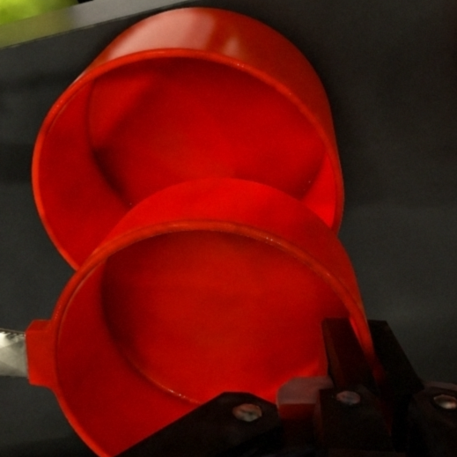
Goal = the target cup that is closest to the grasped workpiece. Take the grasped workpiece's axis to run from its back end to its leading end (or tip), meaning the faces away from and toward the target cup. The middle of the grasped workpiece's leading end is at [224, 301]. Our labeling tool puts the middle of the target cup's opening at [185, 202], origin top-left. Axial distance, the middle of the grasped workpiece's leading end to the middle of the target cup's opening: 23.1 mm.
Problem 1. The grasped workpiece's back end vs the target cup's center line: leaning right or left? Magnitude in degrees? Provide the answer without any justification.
left, 3°
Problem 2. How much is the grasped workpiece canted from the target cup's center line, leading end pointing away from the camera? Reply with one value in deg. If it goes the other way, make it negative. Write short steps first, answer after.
If it were straight, the grasped workpiece would be seen about 39° from end-on
It's seen about 29° from end-on
Its back end leans 39 - 29 = 10° closer to the camera, so its leading end points farther from the camera
So: +10
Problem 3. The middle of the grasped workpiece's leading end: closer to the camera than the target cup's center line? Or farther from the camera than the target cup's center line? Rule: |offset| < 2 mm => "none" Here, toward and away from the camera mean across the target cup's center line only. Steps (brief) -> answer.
Leading end at [224, 301], target cup at [185, 202]
Gap along the axis ≈ 23.1 mm
Pushed straight in, it lands at [232, 252]
Its miss has a component of 38.5 px farther from the camera
Scale that way ≈ 2.88 px/mm
Offset = 38.5 / 2.88 = 13.4 mm
So: farther
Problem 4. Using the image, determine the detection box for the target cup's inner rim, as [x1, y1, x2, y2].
[40, 59, 334, 316]
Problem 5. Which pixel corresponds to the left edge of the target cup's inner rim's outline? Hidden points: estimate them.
[38, 169]
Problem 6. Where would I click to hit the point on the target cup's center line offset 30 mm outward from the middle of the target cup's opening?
[167, 264]
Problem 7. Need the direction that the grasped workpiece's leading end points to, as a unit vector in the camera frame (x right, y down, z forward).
[0.09, -0.38, 0.92]
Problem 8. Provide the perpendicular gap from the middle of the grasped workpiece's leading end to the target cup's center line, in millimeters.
21.1 mm
